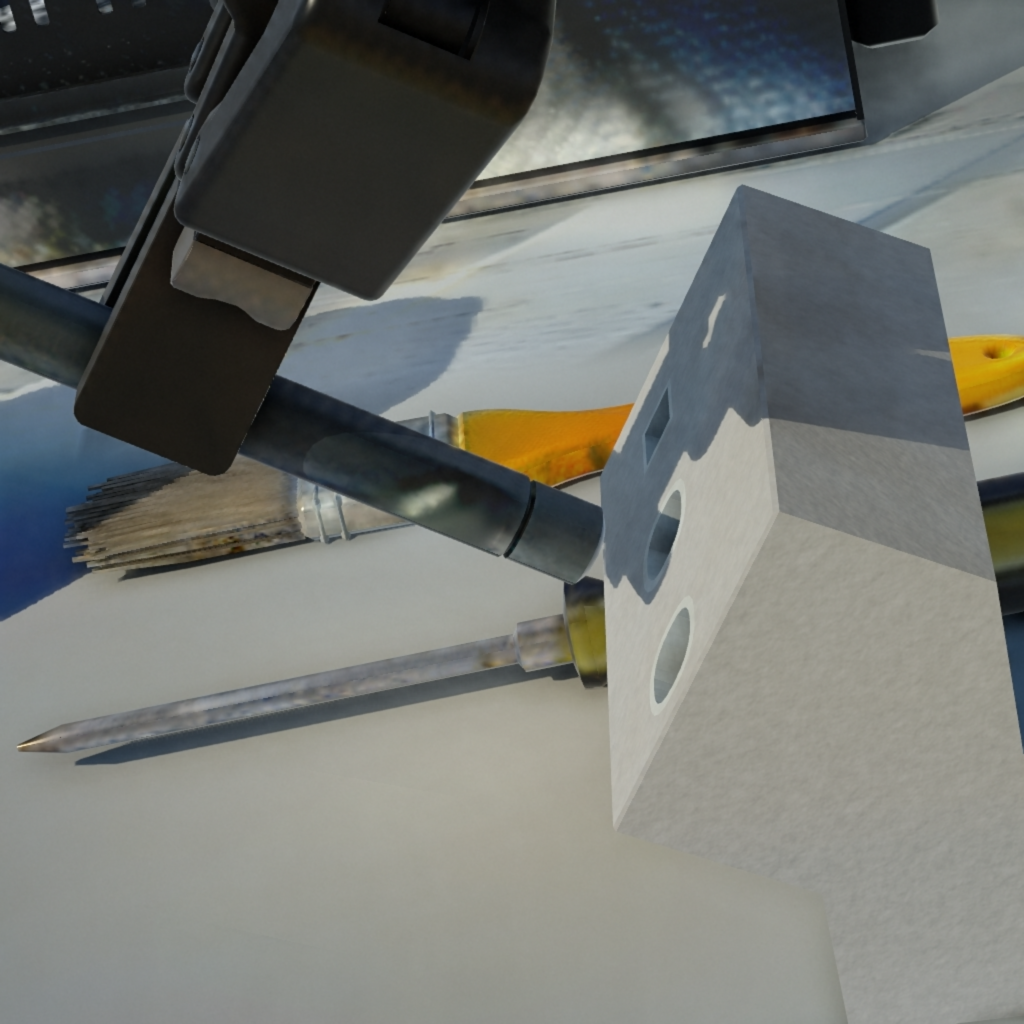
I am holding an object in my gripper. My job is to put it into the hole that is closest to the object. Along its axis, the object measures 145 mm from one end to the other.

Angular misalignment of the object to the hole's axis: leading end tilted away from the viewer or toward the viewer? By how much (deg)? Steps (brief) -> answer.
If it were straight, the object would be seen about 77° from end-on
It's seen about 75° from end-on
Its rear end leans 77 - 75 = 2° toward the viewer, so its leading end points away from the viewer
Answer: 2° away
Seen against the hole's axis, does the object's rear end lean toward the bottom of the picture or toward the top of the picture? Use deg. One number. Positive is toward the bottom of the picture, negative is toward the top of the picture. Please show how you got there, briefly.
Leading end at [592, 548]
50 mm back along its center line: [257, 414]
If it were straight, that would be at [247, 437]
The difference has a component of 25.1 px toward the top of the picture
At about 7.45 px/mm, that's 25.1 / 7.45 = 3.4 mm
Its rear end leans asin(3.4 / 50) = 4° that way, so its leading end points toward the bottom of the picture
Answer: -4
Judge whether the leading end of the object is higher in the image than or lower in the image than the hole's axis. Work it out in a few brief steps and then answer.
Leading end at [592, 548], hole at [664, 535]
Gap along the axis ≈ 11.1 mm
Pushed straight in, it lands at [667, 572]
Its miss has a component of 34.0 px toward the bottom of the picture
Scale that way ≈ 7.19 px/mm
Offset = 34.0 / 7.19 = 4.7 mm
Answer: Lower
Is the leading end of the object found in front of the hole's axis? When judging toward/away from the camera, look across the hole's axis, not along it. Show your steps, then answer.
Leading end at [592, 548], hole at [664, 535]
Gap along the axis ≈ 11.1 mm
Pushed straight in, it lands at [667, 572]
Its miss has a component of 14.3 px toward the viewer
Scale that way ≈ 1.74 px/mm
Offset = 14.3 / 1.74 = 8.2 mm
Answer: Yes
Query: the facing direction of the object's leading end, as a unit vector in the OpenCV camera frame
[0.90, 0.36, 0.23]
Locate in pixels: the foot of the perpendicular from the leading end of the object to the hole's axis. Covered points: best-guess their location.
[590, 511]
